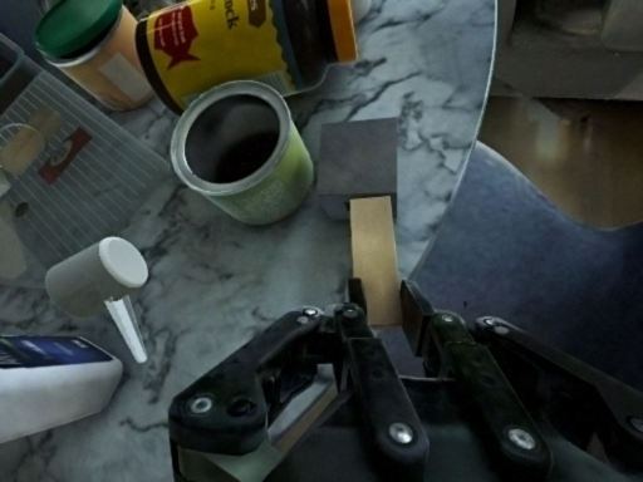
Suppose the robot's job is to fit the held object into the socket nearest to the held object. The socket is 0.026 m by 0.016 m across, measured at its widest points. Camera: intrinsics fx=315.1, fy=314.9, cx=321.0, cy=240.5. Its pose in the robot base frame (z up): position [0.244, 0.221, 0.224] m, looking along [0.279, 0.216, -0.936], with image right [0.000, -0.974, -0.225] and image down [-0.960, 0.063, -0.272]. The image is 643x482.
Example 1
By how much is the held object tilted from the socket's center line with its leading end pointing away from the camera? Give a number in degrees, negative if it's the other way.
7

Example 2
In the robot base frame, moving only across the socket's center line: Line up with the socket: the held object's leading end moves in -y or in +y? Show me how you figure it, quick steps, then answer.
Move right ≈ -3.3 mm, along [-0.06, -0.99, -0.10]
Move away from the camera ≈ 14.7 mm, along [0.01, 0.10, -1.00]
y: -3.3 × -0.99 + 14.7 × 0.1 = 4.7 mm
So: +y

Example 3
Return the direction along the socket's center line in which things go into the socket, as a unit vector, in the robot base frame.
[1.00, -0.06, 0.00]

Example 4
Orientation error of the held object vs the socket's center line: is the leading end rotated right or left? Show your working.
Leading end at [369, 203]
50 mm back along its center line: [375, 281]
If it were straight, that would be at [368, 283]
The difference has a component of 7.2 px right
At about 1.78 px/mm, that's 7.2 / 1.78 = 4.0 mm
Its back end leans asin(4.0 / 50) = 5° that way, so its leading end points left
So: Left

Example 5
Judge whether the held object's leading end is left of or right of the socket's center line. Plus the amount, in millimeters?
3.3 mm right

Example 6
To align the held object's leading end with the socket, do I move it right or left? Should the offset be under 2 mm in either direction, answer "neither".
Left

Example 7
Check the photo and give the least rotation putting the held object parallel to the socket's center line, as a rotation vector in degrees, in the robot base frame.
[0, -7, -5]

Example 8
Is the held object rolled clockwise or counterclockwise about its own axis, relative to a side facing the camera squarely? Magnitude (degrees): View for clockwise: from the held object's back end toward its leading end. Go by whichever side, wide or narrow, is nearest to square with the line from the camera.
0 degrees

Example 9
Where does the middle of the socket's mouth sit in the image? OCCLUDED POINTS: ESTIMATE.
[364, 206]

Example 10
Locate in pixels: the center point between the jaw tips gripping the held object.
[377, 294]

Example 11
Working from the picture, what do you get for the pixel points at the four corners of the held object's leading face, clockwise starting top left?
[349, 199], [390, 195], [389, 207], [351, 210]

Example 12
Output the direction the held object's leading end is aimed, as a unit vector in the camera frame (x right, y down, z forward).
[0.00, -0.92, 0.39]

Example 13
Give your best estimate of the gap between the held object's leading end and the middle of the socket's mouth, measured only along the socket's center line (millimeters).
3.9

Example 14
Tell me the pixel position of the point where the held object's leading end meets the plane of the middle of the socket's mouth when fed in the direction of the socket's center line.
[370, 197]

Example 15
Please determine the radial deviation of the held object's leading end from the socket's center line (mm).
15.1
